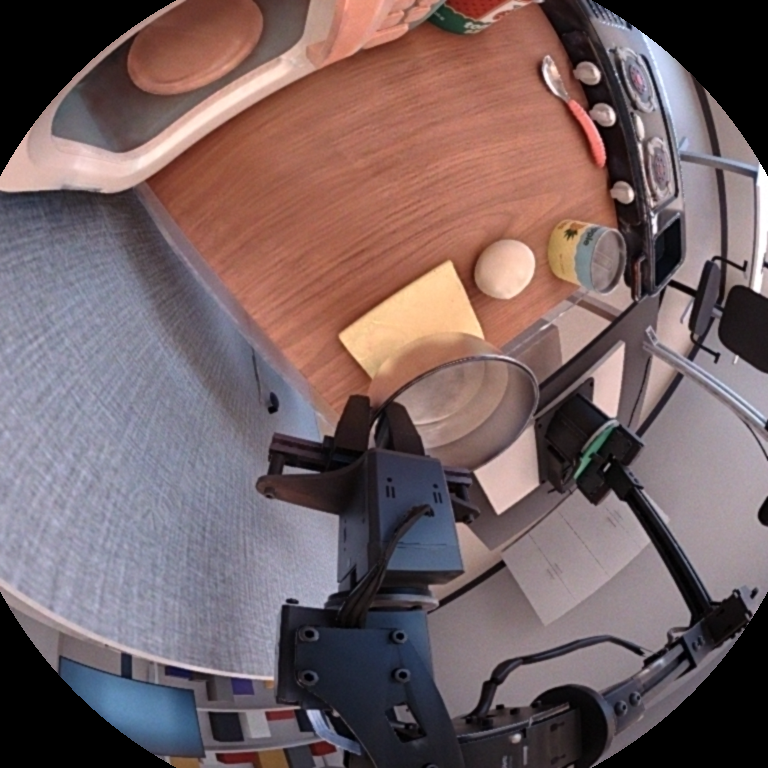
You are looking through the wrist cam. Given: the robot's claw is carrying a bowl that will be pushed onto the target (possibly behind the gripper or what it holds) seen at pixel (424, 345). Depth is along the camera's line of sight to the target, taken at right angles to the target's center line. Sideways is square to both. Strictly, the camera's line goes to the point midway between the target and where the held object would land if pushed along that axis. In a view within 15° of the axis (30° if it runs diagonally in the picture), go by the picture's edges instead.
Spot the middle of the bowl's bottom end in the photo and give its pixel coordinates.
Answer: (432, 384)
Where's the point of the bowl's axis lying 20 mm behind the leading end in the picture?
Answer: (441, 403)
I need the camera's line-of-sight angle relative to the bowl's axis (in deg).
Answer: 46
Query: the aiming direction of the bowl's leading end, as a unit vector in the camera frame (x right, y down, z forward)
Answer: [-0.21, -0.64, 0.74]
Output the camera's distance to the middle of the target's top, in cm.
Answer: 25.4 cm
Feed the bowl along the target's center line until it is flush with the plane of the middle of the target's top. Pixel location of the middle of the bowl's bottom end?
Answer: (409, 357)
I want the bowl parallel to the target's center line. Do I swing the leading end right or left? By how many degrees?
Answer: 10 deg left
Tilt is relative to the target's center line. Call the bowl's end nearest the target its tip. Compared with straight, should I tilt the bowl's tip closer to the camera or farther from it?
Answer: Farther from the camera.
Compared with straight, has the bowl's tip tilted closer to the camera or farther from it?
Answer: Closer to the camera.
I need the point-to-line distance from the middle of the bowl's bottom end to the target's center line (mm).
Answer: 16.1
